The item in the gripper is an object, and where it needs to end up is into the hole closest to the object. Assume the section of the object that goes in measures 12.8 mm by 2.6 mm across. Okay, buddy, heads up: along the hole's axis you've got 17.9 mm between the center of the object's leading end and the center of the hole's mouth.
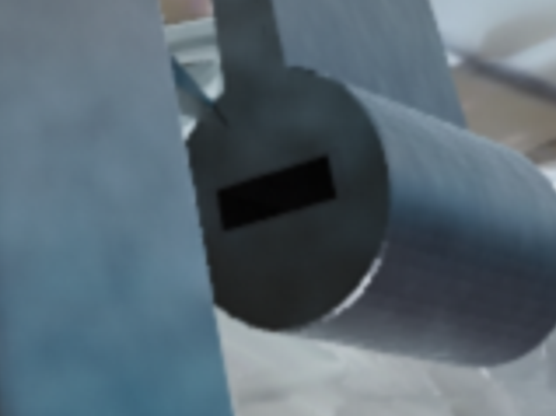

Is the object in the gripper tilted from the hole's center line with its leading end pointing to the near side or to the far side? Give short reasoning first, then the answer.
If it were straight, the object would be seen about 38° from end-on
It's seen about 46° from end-on
Its rear end leans 46 - 38 = 8° to the far side, so its leading end points to the near side
Answer: near side
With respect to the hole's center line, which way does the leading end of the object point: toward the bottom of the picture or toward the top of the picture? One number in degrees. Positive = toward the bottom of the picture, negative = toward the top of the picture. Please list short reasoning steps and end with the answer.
Leading end at [230, 130]
10 mm back along its center line: [163, 91]
If it were straight, that would be at [166, 109]
The difference has a component of 16.0 px toward the top of the picture
At about 10.62 px/mm, that's 16.0 / 10.62 = 1.5 mm
Its rear end leans asin(1.5 / 10) = 9° that way, so its leading end points toward the bottom of the picture
Answer: 9
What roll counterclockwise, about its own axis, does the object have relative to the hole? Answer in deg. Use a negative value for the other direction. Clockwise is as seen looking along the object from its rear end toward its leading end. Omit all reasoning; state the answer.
-19
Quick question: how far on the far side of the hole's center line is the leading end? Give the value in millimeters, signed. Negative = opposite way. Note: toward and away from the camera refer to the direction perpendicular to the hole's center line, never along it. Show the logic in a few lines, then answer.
Leading end at [230, 130], hole at [274, 194]
Gap along the axis ≈ 17.9 mm
Pushed straight in, it lands at [331, 163]
Its miss has a component of 47.9 px to the near side
Scale that way ≈ 7.98 px/mm
Offset = 47.9 / 7.98 = 6.0 mm
Answer: -6.0
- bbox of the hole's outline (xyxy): [216, 154, 336, 231]
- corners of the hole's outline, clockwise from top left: [216, 190], [327, 154], [336, 198], [222, 231]
